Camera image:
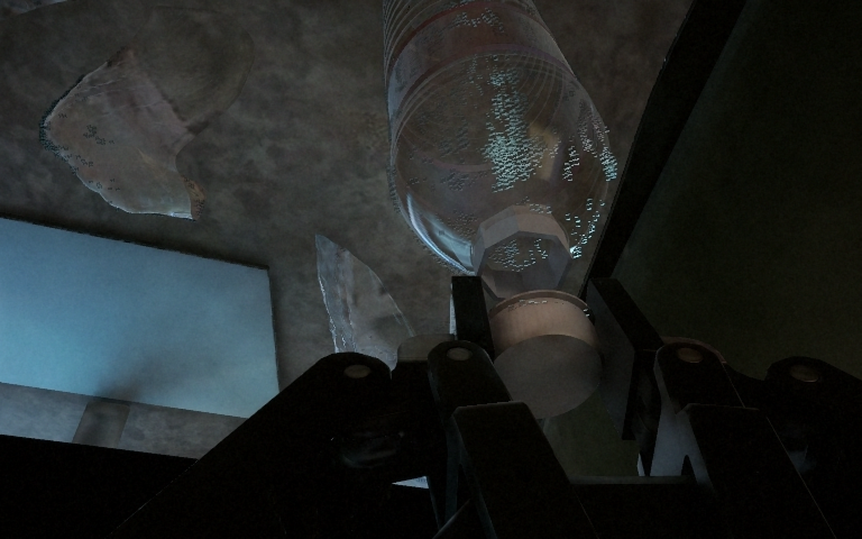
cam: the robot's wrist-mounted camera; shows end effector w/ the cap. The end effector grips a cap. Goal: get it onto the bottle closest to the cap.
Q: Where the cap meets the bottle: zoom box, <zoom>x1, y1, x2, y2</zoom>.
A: <zoom>420, 120, 680, 380</zoom>
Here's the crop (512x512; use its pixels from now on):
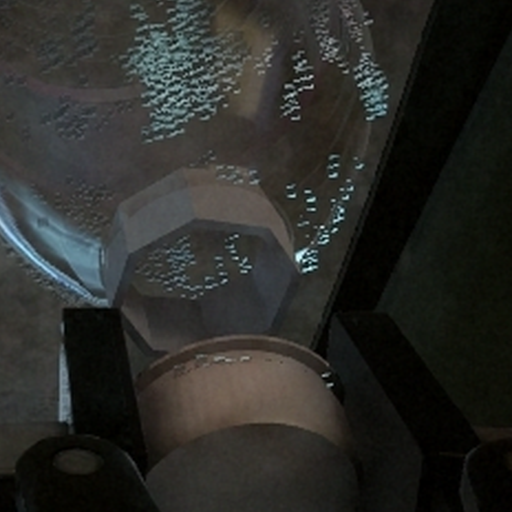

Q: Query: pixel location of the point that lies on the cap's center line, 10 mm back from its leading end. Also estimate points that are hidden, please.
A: (242, 487)

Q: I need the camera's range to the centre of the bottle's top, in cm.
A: 17.6 cm

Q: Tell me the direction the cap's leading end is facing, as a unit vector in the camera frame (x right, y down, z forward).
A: [-0.08, -0.59, 0.81]

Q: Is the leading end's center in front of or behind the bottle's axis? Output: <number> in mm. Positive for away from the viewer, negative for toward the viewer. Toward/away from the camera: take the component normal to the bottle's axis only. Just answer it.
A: 7.4

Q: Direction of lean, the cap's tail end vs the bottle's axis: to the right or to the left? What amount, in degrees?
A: 2 degrees right

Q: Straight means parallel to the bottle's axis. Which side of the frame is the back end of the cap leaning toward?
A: Right

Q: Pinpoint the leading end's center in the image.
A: (225, 430)

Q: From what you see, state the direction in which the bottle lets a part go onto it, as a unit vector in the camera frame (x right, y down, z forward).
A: [-0.07, -0.64, 0.77]

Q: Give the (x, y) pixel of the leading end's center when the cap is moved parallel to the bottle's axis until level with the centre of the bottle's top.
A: (202, 339)

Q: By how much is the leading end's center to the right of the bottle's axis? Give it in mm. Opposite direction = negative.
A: -1.8

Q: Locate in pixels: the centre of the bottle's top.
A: (205, 295)

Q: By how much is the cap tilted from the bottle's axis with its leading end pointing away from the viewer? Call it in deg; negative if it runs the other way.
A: 3

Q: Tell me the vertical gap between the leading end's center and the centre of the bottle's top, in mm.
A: 16.7
